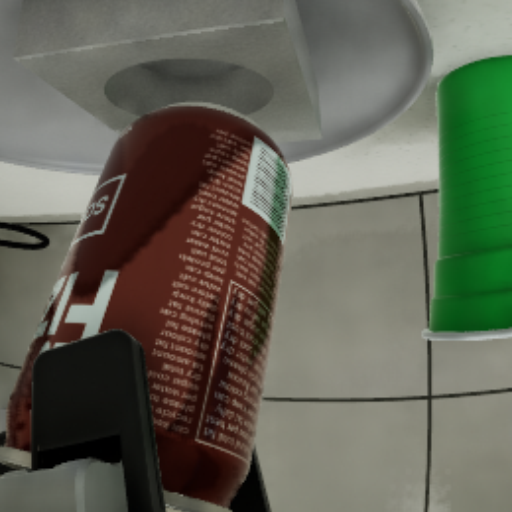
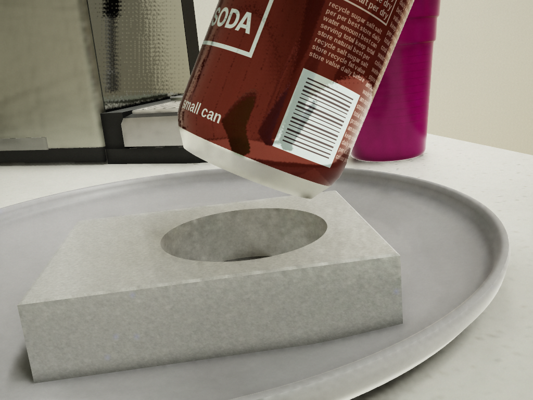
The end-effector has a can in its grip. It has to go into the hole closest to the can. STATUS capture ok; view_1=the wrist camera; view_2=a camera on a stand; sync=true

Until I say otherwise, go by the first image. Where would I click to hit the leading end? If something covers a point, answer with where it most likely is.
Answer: [207, 153]
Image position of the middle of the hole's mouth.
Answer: [188, 95]
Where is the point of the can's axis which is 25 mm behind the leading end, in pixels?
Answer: [189, 217]
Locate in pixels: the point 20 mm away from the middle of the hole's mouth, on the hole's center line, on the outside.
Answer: [188, 152]
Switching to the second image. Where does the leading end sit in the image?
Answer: [248, 172]
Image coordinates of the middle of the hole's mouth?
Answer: [243, 231]
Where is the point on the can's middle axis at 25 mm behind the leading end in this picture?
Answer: [277, 99]
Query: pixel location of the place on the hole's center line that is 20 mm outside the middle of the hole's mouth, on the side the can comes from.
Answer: [237, 174]
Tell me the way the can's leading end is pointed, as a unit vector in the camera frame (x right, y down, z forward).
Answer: [-0.37, 0.92, 0.12]
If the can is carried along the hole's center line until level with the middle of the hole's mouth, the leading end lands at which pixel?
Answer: [254, 236]
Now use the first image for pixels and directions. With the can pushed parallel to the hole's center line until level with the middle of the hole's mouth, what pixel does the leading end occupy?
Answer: [207, 89]
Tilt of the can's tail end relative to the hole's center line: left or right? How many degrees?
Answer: 11.9 degrees left
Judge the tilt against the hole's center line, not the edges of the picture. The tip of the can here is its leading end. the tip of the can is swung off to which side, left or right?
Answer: right
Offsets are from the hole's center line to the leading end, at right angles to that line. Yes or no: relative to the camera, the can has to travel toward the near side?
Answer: No
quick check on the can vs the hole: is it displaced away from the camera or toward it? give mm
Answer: toward the camera, 5.2 mm
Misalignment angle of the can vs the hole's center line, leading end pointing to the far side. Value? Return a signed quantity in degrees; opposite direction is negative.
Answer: 25.7
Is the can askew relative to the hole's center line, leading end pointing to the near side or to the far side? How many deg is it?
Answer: 25.7 degrees to the far side
